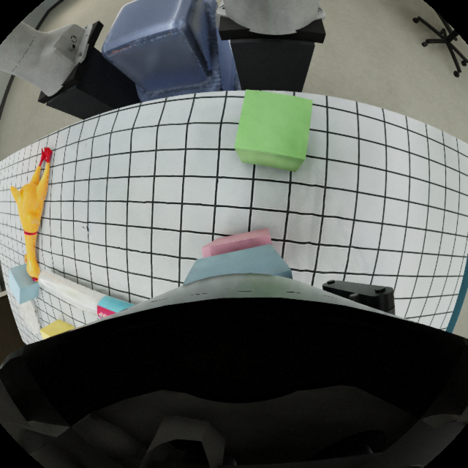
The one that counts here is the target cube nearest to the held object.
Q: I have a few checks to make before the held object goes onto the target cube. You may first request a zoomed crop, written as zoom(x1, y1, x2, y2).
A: zoom(150, 180, 310, 340)
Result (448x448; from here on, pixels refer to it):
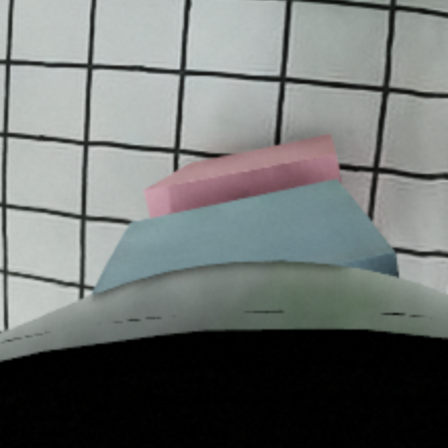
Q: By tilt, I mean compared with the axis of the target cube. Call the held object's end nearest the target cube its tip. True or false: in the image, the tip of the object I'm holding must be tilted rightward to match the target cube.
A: True
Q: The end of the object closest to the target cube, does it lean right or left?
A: It leans left.
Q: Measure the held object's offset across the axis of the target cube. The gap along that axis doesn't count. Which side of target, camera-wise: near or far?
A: Far.
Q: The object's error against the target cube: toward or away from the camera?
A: Away
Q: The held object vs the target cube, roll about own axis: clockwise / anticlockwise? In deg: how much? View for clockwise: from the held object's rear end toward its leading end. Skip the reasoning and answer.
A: 0°
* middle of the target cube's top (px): [256, 265]
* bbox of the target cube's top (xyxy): [141, 151, 369, 362]
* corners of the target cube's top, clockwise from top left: [141, 189], [336, 151], [369, 335], [185, 362]
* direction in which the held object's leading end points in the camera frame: [-0.01, -0.18, 0.98]
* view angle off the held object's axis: 25°
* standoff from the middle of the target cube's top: 12.8 mm
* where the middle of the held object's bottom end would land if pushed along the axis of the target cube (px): [257, 284]
